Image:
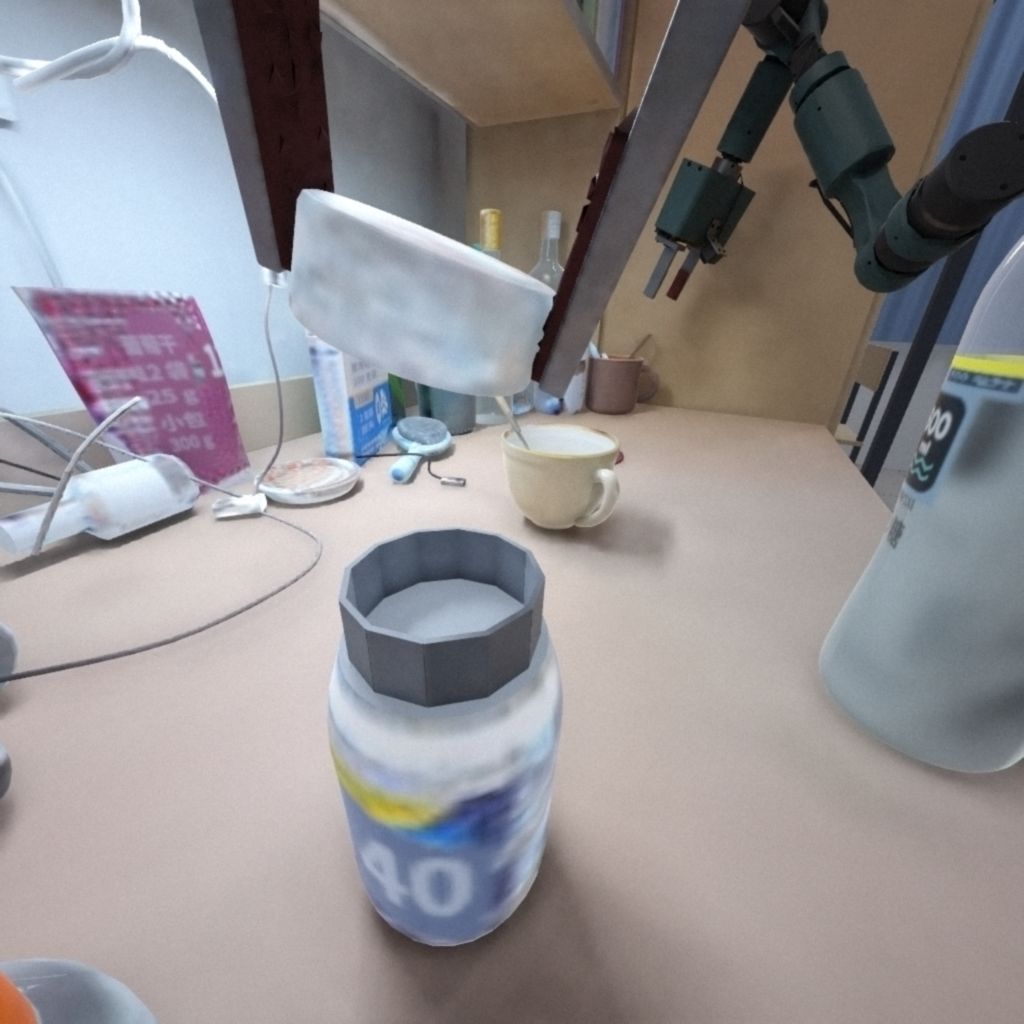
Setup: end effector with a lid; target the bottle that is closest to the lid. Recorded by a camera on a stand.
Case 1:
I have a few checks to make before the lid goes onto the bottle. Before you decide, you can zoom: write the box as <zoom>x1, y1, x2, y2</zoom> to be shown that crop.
<zoom>230, 190, 820, 780</zoom>
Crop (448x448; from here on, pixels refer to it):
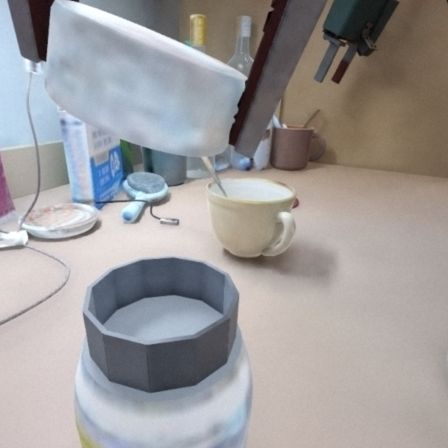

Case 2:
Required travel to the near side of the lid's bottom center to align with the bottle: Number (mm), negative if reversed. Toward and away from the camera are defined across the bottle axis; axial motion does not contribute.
20.4

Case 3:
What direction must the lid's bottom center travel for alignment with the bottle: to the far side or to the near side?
near side

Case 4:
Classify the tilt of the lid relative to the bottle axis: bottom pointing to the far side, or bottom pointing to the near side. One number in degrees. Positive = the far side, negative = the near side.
11

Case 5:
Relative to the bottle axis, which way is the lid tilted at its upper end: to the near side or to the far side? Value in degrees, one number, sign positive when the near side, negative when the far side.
11

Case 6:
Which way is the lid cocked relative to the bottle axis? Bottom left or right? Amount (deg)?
left, 17 degrees

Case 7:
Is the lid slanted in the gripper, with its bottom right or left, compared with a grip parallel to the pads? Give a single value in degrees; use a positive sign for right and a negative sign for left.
-1

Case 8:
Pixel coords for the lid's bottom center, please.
(143, 116)

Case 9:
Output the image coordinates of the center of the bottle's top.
(162, 290)

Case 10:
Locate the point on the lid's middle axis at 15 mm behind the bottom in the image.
(157, 61)

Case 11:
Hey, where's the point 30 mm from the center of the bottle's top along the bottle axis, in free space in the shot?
(158, 193)

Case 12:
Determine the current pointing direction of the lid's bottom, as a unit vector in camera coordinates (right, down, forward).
[-0.36, 0.78, 0.51]

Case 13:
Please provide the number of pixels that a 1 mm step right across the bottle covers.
3.4

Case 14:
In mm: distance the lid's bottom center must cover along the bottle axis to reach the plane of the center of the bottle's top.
47.1 mm

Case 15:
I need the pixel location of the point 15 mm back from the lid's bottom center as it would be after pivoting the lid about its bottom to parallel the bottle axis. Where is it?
(140, 57)

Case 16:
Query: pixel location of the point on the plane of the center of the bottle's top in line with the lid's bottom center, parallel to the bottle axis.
(151, 259)

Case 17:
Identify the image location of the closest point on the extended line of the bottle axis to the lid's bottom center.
(156, 123)
